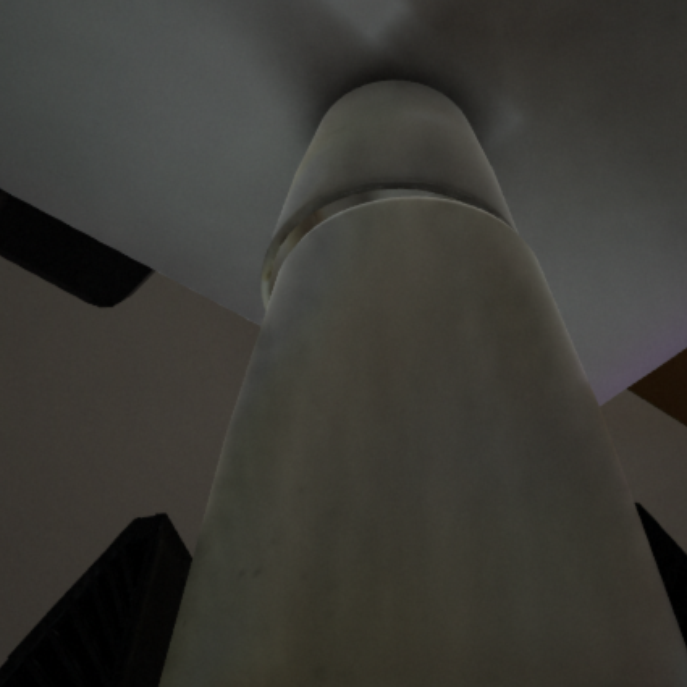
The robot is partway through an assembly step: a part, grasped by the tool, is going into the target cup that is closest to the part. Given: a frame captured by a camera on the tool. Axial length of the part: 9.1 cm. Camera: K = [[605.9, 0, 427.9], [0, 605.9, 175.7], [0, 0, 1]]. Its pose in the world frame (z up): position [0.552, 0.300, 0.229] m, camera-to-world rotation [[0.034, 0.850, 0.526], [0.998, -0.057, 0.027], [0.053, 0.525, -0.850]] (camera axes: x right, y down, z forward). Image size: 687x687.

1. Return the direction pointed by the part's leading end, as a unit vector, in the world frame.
[-0.14, 0.00, -0.99]

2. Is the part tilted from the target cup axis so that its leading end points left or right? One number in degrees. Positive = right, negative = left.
0

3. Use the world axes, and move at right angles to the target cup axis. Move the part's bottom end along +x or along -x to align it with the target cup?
+x

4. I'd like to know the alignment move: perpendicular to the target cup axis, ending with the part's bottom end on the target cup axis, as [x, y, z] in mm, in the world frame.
[19.2, -4.4, 0.0]

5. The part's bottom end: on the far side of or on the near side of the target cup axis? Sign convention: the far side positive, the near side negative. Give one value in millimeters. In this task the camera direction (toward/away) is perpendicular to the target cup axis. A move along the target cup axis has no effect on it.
-19

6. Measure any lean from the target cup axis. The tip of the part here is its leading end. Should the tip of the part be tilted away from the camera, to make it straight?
Yes

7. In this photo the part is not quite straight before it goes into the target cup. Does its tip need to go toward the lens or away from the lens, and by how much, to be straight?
Away from the lens, 8°

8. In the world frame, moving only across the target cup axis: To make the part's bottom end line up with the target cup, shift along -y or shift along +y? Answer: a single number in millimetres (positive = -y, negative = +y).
4

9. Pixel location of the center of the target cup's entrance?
(397, 295)

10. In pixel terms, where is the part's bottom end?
(409, 285)

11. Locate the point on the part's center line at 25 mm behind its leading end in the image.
(413, 369)

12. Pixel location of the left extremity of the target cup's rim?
(269, 299)

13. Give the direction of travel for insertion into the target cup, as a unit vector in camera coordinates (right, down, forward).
[-0.05, -0.52, 0.85]

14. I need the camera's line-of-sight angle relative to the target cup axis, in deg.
43 degrees

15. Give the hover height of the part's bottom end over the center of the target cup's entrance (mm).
17 mm

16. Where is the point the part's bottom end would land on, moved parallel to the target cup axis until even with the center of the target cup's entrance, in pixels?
(408, 244)

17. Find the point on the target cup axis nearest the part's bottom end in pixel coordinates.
(397, 338)

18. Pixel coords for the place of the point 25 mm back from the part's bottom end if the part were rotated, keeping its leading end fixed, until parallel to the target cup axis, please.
(412, 359)
